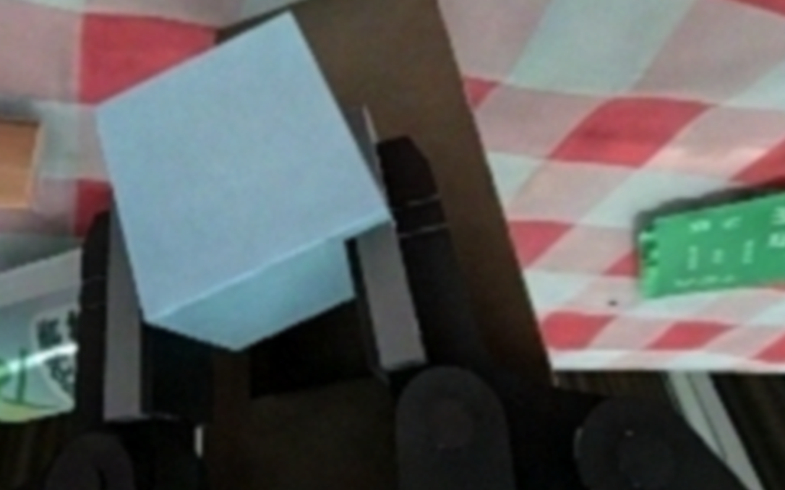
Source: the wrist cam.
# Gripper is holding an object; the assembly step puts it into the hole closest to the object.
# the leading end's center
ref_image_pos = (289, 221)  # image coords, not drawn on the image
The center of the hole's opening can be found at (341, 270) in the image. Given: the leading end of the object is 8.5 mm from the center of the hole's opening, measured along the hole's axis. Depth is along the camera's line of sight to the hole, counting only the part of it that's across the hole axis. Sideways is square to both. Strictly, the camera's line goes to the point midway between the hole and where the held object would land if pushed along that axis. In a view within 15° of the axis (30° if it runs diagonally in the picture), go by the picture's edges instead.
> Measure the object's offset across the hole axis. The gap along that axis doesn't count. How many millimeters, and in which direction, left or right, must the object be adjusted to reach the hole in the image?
1.8 mm, right
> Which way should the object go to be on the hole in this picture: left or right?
right
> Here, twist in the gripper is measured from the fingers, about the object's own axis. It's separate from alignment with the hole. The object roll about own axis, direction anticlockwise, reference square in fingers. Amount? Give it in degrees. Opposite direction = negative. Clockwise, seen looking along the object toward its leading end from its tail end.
13
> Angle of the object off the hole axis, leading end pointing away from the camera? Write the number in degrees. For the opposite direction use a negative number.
14
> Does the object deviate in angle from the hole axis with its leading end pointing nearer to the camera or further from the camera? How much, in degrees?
further, 14 degrees
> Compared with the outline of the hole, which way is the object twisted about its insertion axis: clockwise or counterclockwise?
It's twisted counterclockwise.
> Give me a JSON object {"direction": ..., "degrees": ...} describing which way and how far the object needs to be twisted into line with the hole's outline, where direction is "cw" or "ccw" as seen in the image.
{"direction": "cw", "degrees": 14}
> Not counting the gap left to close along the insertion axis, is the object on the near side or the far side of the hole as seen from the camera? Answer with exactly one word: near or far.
far
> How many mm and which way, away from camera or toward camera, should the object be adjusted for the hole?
10.2 mm toward the camera.
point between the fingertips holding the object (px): (259, 197)
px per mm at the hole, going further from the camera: 4.7
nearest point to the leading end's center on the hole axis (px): (326, 250)
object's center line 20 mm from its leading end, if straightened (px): (243, 165)
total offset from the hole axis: 10.4 mm
